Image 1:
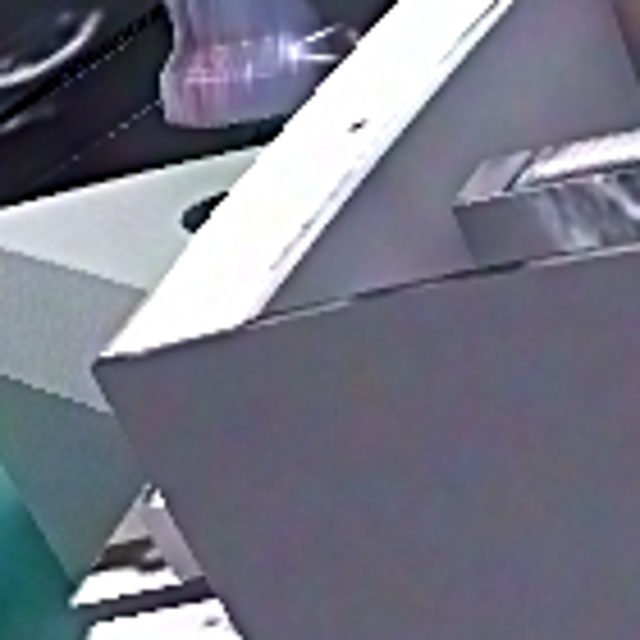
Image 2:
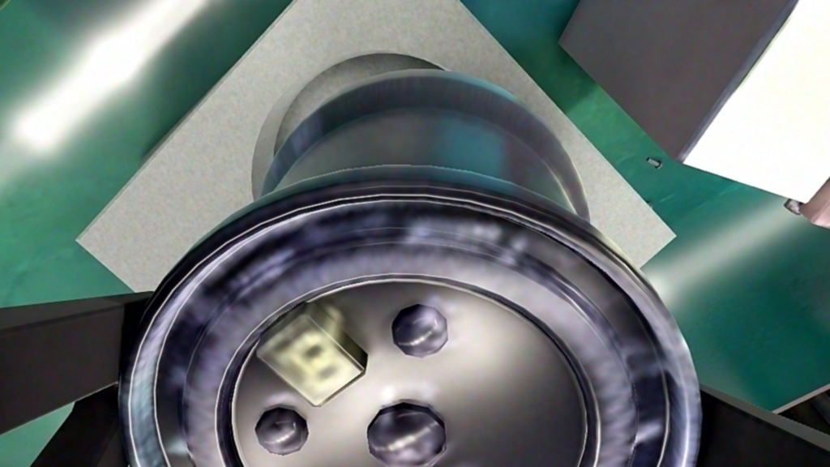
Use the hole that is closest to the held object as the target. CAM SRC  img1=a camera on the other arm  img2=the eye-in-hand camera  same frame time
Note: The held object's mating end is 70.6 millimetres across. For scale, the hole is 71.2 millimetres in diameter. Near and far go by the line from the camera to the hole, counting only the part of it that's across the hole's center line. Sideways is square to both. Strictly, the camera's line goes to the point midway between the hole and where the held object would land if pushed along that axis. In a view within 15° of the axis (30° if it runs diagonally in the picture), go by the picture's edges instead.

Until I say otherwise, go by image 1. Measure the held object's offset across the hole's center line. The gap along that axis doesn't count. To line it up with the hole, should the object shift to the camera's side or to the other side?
the other side

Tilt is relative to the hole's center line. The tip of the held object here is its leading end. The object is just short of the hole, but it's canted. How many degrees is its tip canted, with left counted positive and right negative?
-9°

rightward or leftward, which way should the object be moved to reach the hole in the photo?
rightward

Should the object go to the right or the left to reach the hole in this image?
The right
